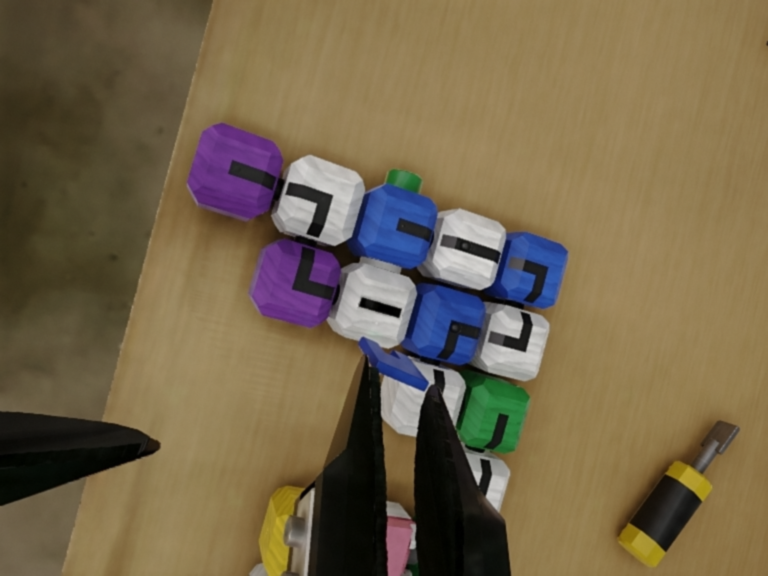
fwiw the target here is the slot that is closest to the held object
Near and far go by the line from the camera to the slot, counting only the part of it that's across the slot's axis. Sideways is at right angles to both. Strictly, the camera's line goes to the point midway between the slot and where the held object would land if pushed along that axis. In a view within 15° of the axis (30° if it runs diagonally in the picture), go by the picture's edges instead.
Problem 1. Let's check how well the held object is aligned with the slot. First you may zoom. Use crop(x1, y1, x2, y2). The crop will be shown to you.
crop(240, 250, 440, 450)
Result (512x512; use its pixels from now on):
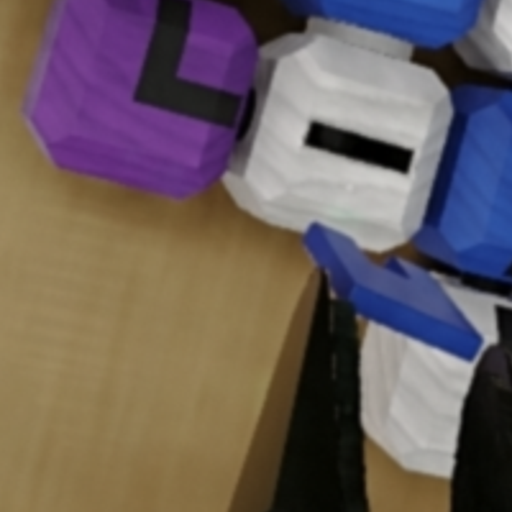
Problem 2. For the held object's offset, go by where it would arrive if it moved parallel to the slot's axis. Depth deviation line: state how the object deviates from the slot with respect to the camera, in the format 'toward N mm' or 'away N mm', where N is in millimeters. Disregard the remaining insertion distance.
toward 10 mm
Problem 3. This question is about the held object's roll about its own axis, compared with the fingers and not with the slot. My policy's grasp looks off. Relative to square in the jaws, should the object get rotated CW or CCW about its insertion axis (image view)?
CCW
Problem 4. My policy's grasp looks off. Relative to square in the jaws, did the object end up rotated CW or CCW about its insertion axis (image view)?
CW
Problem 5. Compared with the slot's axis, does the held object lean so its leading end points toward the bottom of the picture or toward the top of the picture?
Up
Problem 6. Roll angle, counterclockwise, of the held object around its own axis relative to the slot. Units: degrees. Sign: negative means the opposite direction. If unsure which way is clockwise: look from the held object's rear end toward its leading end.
-8.9
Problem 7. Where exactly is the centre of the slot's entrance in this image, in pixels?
(361, 148)
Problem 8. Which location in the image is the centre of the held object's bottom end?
(360, 248)
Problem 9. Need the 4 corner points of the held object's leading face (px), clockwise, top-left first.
(308, 216), (419, 265), (410, 280), (300, 232)
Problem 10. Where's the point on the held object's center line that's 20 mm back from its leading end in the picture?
(409, 316)
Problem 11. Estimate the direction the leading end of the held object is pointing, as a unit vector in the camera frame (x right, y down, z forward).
[-0.26, -0.25, 0.93]
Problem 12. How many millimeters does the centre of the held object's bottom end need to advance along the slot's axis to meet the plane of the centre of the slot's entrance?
43 mm
